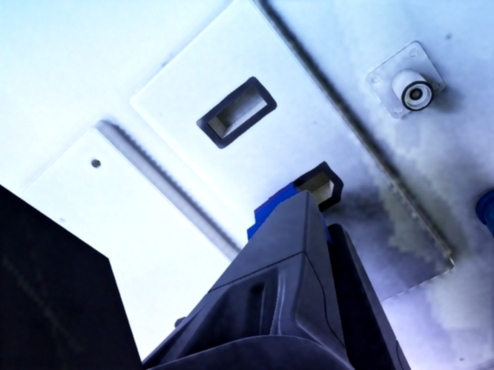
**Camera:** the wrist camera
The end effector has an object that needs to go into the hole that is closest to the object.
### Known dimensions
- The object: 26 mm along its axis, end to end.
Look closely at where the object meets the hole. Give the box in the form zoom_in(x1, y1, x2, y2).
zoom_in(170, 120, 330, 280)
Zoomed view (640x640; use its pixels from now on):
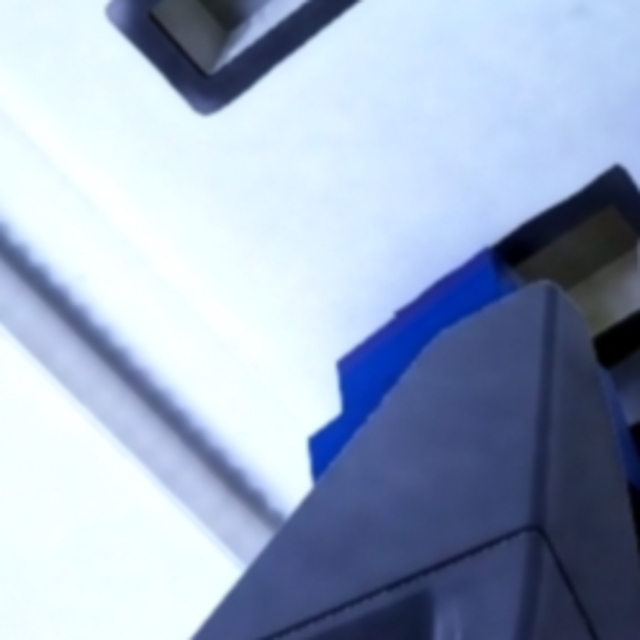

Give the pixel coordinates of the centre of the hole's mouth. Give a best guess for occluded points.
(556, 303)

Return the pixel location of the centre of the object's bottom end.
(441, 333)

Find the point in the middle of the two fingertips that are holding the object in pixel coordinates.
(547, 375)

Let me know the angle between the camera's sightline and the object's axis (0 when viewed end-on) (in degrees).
36

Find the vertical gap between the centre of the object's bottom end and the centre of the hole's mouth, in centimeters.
0.3

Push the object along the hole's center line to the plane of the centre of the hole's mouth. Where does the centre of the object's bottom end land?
(442, 314)

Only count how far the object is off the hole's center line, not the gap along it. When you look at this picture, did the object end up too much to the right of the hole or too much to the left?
left

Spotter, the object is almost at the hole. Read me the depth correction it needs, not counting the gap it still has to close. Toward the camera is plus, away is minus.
+1 mm

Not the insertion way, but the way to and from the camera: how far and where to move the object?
1 mm closer to the camera

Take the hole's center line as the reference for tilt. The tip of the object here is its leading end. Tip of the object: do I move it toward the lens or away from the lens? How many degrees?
Away from the lens, 4°

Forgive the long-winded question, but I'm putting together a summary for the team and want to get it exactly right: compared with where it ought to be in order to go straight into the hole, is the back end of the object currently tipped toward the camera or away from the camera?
Away

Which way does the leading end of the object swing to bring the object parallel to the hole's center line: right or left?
Right
